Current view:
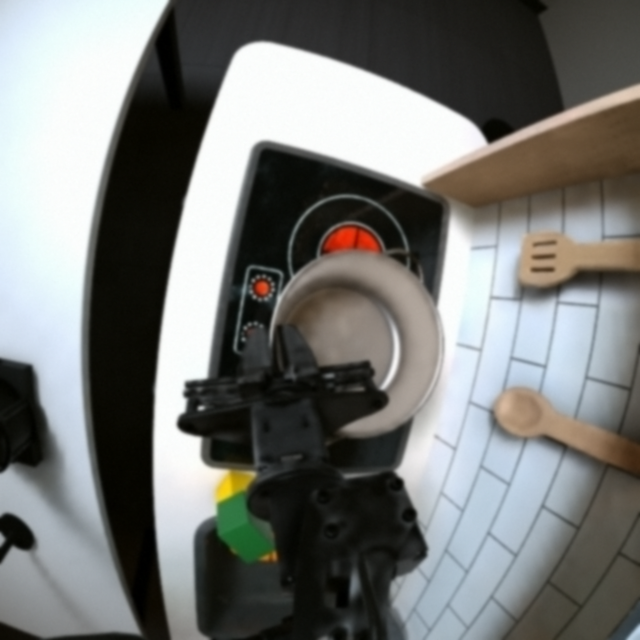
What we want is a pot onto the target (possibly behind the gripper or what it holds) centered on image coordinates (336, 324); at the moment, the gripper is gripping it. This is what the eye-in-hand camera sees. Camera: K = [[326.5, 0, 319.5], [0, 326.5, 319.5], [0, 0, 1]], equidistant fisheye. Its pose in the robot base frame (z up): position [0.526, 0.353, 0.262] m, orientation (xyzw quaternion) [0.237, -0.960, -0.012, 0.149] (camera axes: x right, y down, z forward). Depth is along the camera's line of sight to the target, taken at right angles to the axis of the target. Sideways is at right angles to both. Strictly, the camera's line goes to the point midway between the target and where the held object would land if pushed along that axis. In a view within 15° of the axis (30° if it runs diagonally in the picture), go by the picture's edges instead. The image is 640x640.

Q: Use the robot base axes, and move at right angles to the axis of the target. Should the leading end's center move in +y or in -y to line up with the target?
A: -y

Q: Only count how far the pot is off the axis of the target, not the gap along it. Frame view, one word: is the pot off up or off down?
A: down

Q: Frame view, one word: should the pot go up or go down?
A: up

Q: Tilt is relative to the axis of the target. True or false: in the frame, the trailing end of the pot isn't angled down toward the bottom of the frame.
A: True

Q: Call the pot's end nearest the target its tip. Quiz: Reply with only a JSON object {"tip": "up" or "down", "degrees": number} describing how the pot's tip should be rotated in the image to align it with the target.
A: {"tip": "up", "degrees": 12}

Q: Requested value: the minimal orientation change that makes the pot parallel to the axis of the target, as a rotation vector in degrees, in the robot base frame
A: [-11, -6, 0]

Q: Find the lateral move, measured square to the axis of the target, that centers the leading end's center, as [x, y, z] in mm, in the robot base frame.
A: [3.9, -14.8, 0.0]
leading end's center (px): (339, 345)
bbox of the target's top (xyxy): [209, 146, 444, 466]
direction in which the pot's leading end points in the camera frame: [-0.28, 0.12, 0.95]
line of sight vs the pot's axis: 20°
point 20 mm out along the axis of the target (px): (345, 327)
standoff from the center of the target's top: 0.017 m
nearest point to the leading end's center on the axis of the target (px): (343, 326)
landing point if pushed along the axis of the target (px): (332, 342)
